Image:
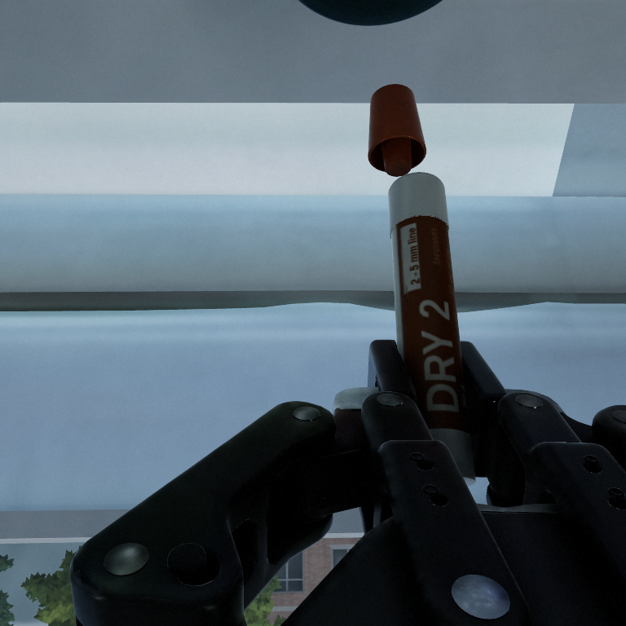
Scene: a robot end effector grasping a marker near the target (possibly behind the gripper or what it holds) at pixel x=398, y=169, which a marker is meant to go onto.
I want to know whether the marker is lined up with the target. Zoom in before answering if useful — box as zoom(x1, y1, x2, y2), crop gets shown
zoom(370, 160, 510, 300)
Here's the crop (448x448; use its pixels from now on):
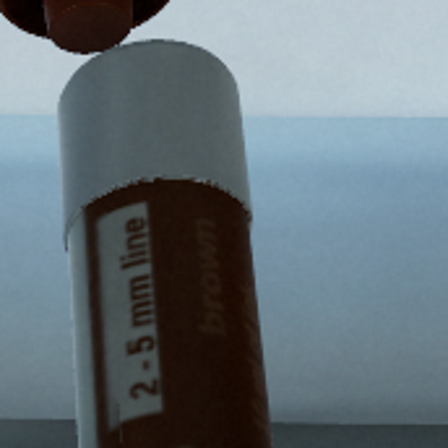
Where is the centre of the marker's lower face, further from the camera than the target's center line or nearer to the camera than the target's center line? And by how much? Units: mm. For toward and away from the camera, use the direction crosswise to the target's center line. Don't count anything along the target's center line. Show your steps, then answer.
Leading end at [146, 96], target at [90, 30]
Gap along the axis ≈ 7.5 mm
Pushed straight on, it lands at [140, 34]
Its miss has a component of 10.3 px further from the camera
Scale that way ≈ 6.01 px/mm
Offset = 10.3 / 6.01 = 1.7 mm
Answer: further, 1.7 mm
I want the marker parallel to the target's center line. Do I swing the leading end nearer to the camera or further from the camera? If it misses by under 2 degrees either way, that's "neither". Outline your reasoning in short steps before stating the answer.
If it were straight, the marker would be seen about 56° from end-on
It's seen about 50° from end-on
Its tail end leans 56 - 50 = 6° nearer to the camera, so its leading end points further from the camera
Answer: nearer
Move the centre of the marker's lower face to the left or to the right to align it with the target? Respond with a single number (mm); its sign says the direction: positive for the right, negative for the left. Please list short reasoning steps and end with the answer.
Leading end at [146, 96], target at [90, 30]
Gap along the axis ≈ 7.5 mm
Pushed straight on, it lands at [140, 34]
Its miss has a component of 49.0 px to the right
Scale that way ≈ 10.16 px/mm
Offset = 49.0 / 10.16 = 4.8 mm
Answer: -4.8
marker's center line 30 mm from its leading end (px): [169, 353]
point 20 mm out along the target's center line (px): [106, 202]
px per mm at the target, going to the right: 10.2
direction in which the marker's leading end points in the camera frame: [0.02, -0.88, 0.48]
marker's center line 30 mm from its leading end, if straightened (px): [175, 369]
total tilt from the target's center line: 6 degrees
